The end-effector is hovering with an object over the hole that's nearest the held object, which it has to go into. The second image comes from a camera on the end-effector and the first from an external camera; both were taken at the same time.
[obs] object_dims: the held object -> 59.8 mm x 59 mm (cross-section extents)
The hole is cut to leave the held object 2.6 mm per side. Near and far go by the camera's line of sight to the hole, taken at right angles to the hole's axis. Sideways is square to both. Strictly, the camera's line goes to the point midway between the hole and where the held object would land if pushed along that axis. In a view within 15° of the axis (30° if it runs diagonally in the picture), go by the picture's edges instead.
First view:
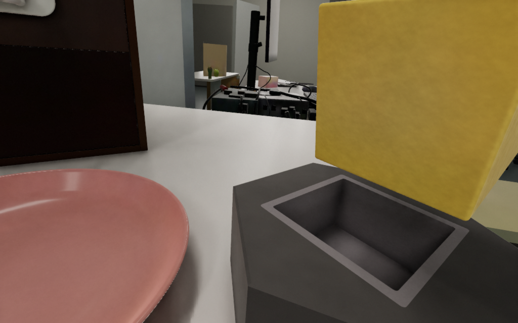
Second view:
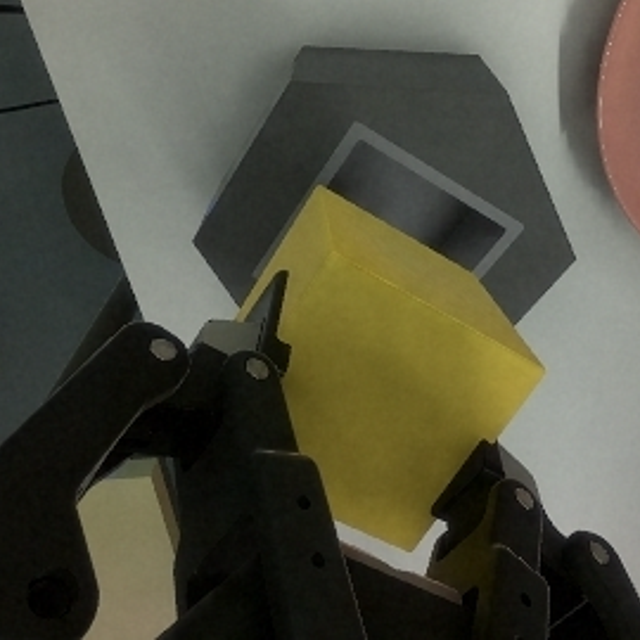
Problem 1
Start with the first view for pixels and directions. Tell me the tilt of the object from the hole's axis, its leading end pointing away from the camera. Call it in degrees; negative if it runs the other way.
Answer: 11

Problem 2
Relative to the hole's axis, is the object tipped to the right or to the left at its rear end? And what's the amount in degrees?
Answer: left, 4°

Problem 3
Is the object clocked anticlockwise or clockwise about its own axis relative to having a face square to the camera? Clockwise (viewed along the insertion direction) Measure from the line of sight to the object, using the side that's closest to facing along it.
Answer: clockwise

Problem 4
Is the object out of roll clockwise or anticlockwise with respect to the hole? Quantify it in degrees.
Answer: 0°
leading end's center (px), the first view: (410, 156)
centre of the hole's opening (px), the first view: (361, 217)
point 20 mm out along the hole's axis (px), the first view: (371, 182)
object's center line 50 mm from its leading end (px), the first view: (440, 30)
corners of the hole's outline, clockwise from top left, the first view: (272, 206), (343, 178), (456, 228), (396, 292)
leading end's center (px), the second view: (349, 305)
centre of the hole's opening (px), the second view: (385, 251)
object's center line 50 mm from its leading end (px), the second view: (369, 389)
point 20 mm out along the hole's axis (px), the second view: (388, 280)
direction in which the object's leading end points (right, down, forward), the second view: [-0.10, -0.28, 0.95]
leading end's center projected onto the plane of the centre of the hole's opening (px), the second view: (350, 250)
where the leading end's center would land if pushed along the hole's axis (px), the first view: (389, 224)
